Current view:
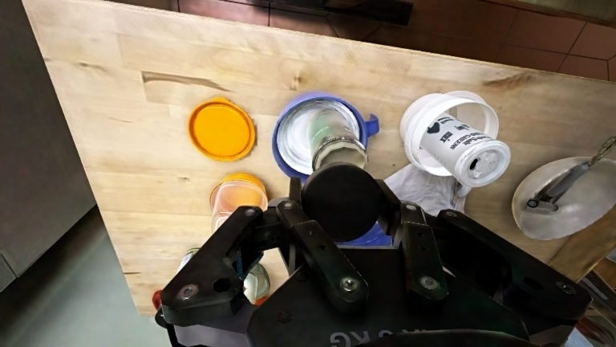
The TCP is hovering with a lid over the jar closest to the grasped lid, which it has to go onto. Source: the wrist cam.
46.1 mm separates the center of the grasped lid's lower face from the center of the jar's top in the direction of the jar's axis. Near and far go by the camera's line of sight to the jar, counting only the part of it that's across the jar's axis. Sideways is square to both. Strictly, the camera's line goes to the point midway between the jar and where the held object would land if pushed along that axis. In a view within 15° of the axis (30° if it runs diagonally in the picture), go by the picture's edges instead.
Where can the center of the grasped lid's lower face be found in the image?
(338, 199)

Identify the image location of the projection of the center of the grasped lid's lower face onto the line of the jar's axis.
(356, 203)

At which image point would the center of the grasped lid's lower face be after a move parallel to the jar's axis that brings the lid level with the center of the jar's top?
(327, 165)

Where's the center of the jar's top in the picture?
(342, 169)

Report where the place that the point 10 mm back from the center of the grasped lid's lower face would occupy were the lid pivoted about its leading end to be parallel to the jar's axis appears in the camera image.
(341, 208)

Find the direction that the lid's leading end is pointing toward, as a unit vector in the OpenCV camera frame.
[-0.06, -0.19, 0.98]

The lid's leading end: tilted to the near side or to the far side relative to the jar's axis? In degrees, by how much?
19 degrees to the far side

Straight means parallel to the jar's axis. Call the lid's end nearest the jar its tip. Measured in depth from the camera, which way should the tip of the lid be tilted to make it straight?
Toward the camera

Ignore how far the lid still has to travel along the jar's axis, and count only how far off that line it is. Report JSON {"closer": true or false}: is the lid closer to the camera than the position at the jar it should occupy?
{"closer": true}

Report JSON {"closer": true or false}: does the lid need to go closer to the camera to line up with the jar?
{"closer": false}
